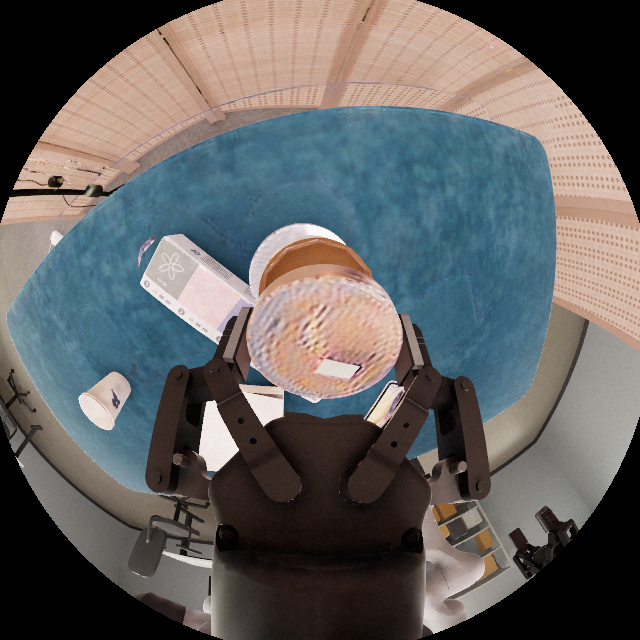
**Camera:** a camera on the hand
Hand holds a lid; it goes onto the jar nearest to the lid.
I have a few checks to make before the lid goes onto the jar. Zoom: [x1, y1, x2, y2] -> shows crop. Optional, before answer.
[180, 190, 410, 420]
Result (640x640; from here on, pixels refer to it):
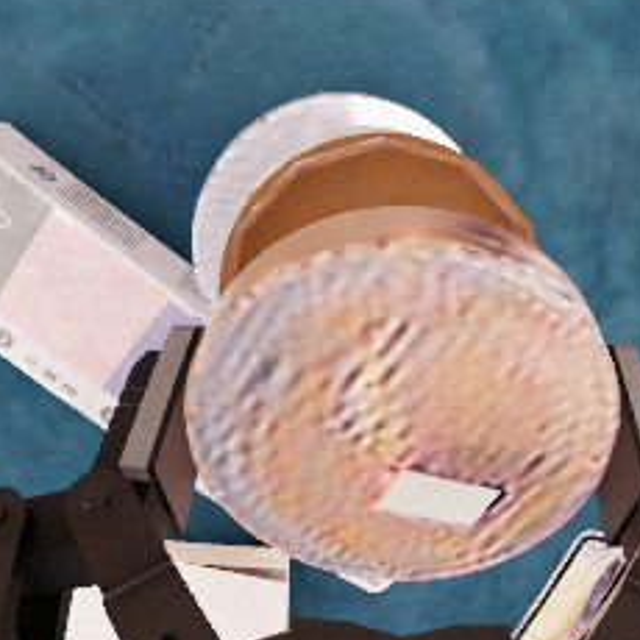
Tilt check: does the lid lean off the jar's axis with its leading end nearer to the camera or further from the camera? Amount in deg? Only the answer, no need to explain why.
Nearer, 8 degrees
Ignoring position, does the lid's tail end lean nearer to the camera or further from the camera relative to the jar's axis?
Further
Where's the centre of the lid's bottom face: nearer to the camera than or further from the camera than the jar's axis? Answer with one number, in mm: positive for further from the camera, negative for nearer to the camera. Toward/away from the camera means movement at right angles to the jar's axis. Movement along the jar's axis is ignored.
11.9
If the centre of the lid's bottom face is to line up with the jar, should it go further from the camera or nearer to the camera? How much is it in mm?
Nearer, 11.9 mm
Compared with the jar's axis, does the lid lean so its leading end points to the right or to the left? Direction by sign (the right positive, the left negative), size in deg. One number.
11
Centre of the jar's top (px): [387, 310]
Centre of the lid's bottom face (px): [402, 400]
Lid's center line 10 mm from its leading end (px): [402, 431]
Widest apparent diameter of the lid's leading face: 402 px
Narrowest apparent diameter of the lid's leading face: 328 px
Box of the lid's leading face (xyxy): [200, 205, 601, 534]
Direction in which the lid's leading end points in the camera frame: [0.01, -0.56, 0.83]
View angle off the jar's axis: 20 degrees
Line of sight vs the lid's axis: 37 degrees
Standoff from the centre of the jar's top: 20.7 mm
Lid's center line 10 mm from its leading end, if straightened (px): [409, 423]
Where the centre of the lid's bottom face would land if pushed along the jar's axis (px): [388, 361]
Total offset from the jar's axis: 12.5 mm
